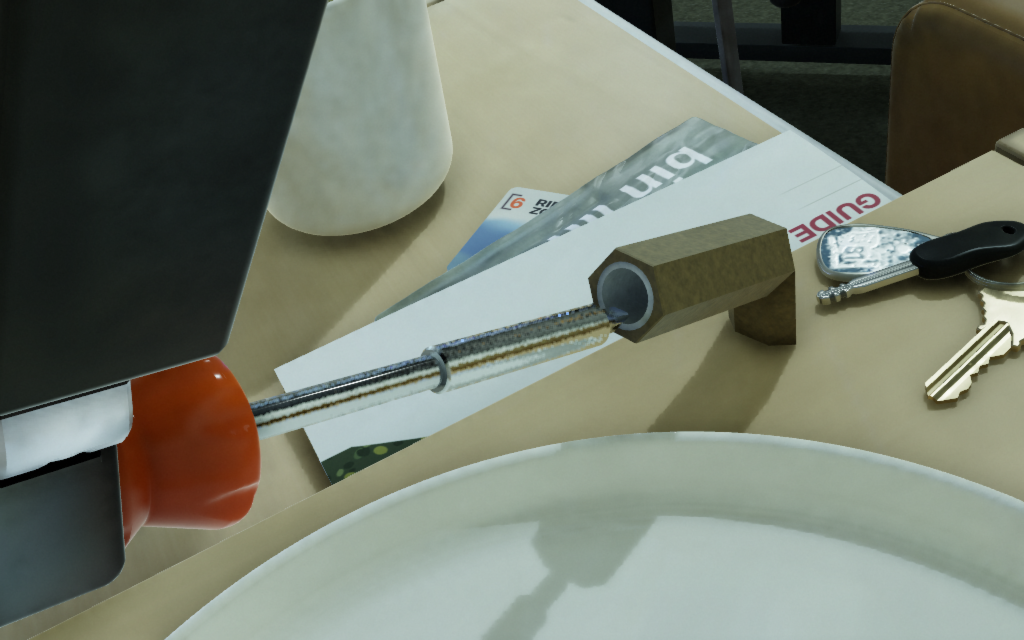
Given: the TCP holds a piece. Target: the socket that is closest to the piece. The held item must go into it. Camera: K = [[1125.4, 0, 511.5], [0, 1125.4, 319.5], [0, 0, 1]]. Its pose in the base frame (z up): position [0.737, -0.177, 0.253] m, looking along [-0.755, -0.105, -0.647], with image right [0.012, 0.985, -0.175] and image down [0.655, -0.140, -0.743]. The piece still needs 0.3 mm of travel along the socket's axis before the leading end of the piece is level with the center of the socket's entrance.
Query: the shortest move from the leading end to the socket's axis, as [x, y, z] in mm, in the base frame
[-2.6, -0.3, 3.6]

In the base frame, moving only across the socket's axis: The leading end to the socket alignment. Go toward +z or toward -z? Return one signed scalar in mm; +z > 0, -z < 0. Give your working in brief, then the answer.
Move toward the bottom of the picture ≈ -4.4 mm, along [0.64, 0.17, -0.75]
Move further from the camera ≈ -0.6 mm, along [-0.38, -0.77, -0.50]
z: -4.4 × -0.75 + -0.6 × -0.5 = 3.6 mm
=> 3.6

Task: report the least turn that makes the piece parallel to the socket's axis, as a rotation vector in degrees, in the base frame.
[-2, 1, 3]

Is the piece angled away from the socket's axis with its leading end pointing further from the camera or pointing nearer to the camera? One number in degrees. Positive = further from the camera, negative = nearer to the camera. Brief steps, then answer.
If it were straight, the piece would be seen about 39° from end-on
It's seen about 42° from end-on
Its tail end leans 42 - 39 = 3° further from the camera, so its leading end points nearer to the camera
=> -3
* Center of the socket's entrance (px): (624, 296)
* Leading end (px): (627, 315)
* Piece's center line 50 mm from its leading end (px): (463, 362)
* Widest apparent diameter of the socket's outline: 57 px
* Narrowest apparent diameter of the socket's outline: 44 px
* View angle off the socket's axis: 38 degrees
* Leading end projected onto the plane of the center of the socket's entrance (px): (628, 315)
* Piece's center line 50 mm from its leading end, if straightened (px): (474, 365)
